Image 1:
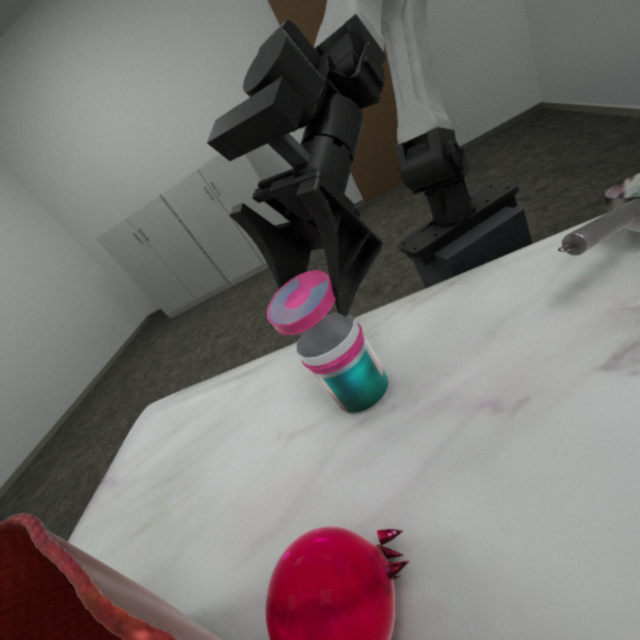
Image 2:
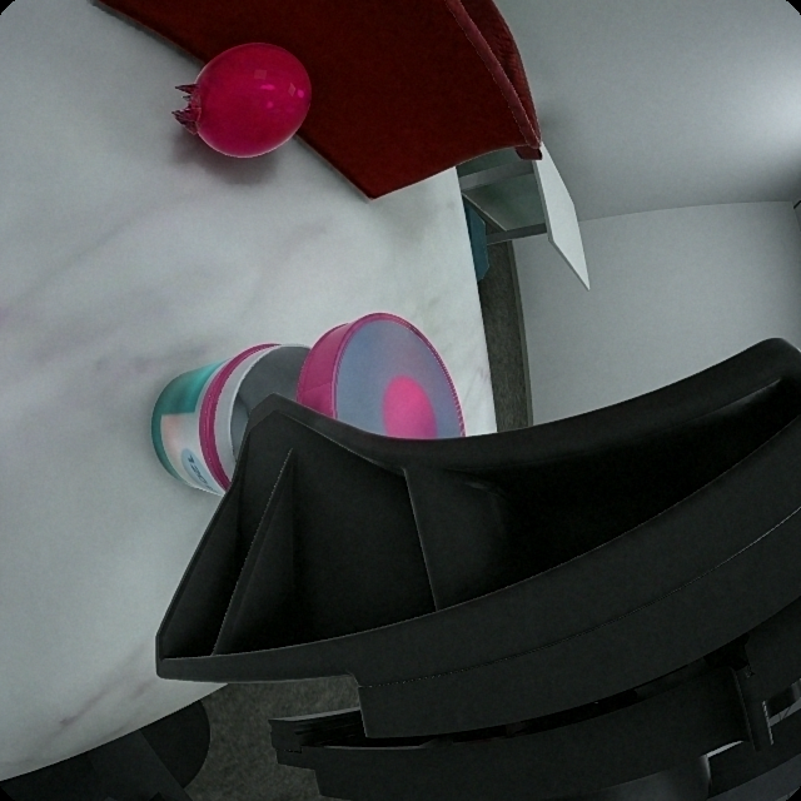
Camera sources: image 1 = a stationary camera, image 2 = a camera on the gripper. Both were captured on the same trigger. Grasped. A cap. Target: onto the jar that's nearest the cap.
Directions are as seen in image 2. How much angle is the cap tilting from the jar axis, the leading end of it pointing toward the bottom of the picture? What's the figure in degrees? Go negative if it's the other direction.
+10
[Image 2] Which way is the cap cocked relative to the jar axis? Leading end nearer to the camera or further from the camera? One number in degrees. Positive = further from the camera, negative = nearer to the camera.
+1
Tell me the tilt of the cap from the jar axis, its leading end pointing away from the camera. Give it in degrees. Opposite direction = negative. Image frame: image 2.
+1
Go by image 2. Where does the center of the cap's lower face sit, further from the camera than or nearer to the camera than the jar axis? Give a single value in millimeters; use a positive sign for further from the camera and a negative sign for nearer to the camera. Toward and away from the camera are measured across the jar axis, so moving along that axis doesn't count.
+0.7
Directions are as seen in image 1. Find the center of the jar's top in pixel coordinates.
(324, 334)
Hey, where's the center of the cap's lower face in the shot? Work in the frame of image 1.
(304, 305)
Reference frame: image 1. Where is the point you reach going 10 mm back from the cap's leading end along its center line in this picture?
(298, 298)
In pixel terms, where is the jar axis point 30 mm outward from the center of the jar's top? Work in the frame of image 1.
(309, 312)
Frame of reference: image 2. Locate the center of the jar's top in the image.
(302, 428)
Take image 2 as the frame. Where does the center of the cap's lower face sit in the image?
(382, 427)
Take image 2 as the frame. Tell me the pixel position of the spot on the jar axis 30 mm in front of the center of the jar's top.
(359, 428)
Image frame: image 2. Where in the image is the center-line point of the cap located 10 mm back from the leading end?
(406, 422)
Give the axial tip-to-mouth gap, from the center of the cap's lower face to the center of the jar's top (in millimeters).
39.5
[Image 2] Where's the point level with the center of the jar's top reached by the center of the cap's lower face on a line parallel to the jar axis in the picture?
(304, 428)
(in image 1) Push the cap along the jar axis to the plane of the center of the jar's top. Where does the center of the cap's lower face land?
(323, 334)
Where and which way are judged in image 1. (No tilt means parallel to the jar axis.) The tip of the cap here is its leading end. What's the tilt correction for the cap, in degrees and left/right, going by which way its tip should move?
4° left
